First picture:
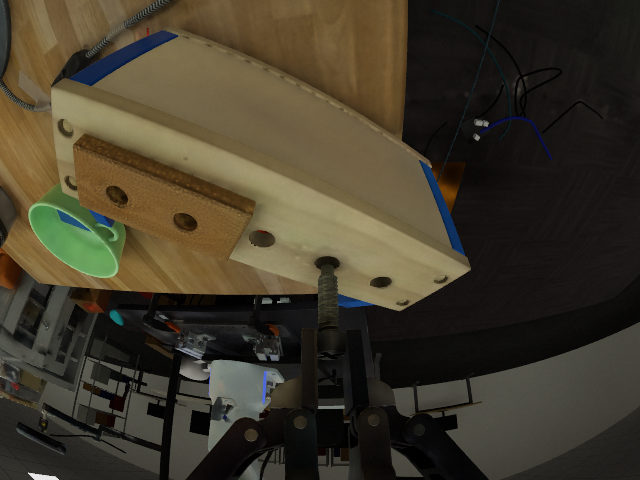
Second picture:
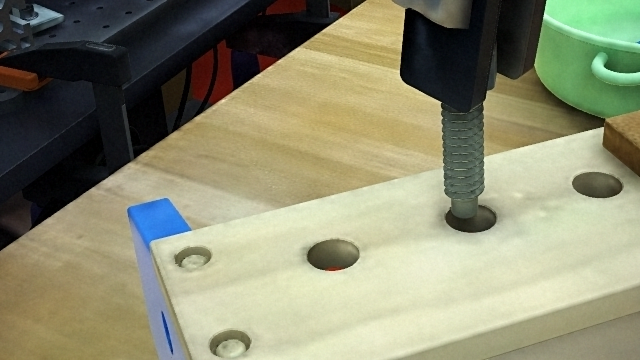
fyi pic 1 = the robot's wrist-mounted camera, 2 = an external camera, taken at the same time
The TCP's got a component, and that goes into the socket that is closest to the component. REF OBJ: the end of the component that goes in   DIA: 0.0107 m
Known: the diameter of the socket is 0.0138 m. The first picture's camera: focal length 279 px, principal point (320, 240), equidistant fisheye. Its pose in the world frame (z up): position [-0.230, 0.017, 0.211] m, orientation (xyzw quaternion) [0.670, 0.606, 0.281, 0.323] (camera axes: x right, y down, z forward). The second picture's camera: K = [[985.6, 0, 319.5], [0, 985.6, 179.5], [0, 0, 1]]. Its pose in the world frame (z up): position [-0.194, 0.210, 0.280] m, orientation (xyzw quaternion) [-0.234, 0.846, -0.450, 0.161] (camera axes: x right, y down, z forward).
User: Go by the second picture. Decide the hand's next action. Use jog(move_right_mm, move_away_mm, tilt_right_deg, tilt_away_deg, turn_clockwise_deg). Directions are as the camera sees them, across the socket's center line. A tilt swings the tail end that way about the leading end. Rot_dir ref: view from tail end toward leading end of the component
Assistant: jog(1.7, -1.0, 2, 0, 0)
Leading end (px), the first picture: (327, 267)
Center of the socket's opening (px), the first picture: (327, 263)
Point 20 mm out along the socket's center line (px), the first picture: (327, 295)
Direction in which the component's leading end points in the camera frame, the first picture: [-0.01, -0.79, 0.61]
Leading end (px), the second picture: (464, 211)
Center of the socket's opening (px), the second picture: (470, 217)
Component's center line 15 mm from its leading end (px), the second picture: (463, 166)
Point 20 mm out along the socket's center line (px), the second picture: (472, 155)
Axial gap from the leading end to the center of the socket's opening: 1 mm
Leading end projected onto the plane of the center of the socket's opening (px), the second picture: (464, 215)
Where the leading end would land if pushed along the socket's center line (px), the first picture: (327, 265)

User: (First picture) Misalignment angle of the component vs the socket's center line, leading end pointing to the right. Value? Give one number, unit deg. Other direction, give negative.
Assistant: -1
